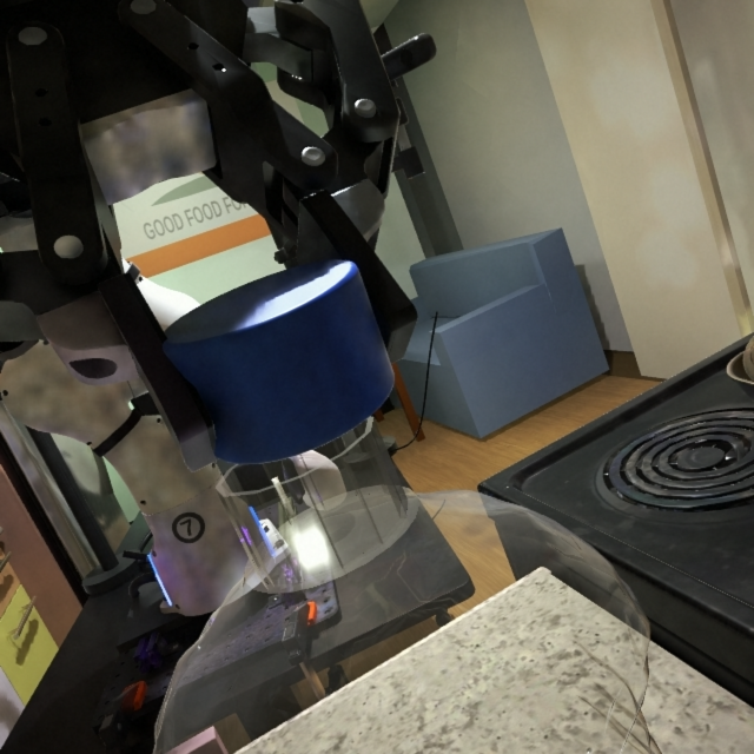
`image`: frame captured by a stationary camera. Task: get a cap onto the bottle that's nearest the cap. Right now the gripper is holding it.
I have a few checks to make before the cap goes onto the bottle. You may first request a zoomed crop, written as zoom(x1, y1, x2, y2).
zoom(120, 240, 440, 560)
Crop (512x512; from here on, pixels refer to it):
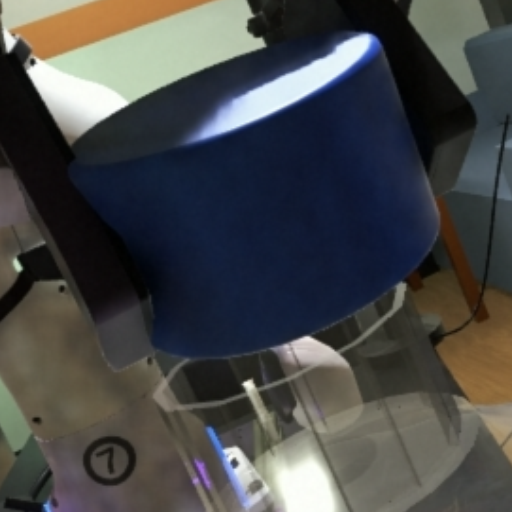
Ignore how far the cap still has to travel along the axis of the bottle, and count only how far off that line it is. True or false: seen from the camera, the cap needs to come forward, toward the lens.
True
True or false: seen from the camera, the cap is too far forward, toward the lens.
False
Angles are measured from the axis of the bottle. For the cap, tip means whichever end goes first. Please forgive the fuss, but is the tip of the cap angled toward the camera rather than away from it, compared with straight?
No
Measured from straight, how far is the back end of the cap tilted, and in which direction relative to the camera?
10°, toward the camera
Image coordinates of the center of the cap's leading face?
(294, 271)
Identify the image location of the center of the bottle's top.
(281, 339)
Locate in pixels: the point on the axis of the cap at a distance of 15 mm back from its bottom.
(251, 172)
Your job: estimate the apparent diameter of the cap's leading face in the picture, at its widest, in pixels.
317 px
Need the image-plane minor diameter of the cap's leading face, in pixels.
121 px
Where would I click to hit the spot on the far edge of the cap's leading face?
(271, 225)
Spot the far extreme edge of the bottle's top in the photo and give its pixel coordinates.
(270, 309)
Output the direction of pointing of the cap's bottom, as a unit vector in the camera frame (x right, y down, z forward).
[0.32, 0.87, 0.37]
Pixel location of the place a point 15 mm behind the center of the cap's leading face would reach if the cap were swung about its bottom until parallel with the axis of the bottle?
(249, 169)
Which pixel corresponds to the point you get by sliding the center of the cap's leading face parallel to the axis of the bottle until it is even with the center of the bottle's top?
(315, 319)
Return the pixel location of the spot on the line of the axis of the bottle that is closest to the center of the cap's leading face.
(259, 290)
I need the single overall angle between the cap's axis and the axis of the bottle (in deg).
10°
